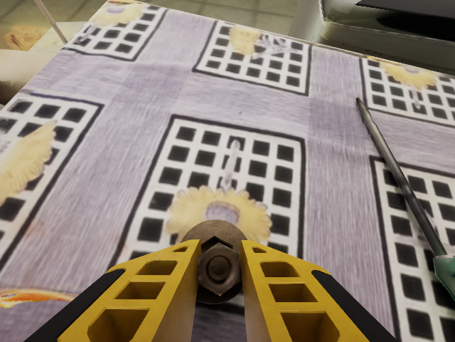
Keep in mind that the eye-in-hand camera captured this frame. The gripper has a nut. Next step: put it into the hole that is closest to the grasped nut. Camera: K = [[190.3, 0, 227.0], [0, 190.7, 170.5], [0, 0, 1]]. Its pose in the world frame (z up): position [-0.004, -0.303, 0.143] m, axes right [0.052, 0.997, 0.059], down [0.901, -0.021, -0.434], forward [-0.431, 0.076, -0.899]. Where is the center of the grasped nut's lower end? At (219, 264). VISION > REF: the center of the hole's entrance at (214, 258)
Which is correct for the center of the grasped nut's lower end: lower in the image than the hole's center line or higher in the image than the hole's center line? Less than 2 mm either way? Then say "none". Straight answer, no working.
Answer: Lower
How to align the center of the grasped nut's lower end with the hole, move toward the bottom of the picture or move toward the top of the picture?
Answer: Up
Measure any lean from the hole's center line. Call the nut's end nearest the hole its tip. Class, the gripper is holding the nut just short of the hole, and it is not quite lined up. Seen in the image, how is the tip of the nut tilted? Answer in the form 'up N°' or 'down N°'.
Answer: up 7°
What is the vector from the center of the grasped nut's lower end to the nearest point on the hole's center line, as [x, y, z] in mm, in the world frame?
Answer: [-3.1, -2.4, 0.0]
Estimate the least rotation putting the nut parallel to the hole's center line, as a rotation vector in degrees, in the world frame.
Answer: [-3, -7, 0]
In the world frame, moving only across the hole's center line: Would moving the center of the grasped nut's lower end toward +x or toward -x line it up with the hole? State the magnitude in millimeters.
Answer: -x, 3 mm
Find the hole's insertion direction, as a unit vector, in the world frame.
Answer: [0.00, 0.00, -1.00]
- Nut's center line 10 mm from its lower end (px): (219, 267)
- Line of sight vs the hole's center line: 1 deg
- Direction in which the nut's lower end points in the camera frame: [-0.02, 0.32, 0.95]
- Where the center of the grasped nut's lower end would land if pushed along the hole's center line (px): (219, 264)
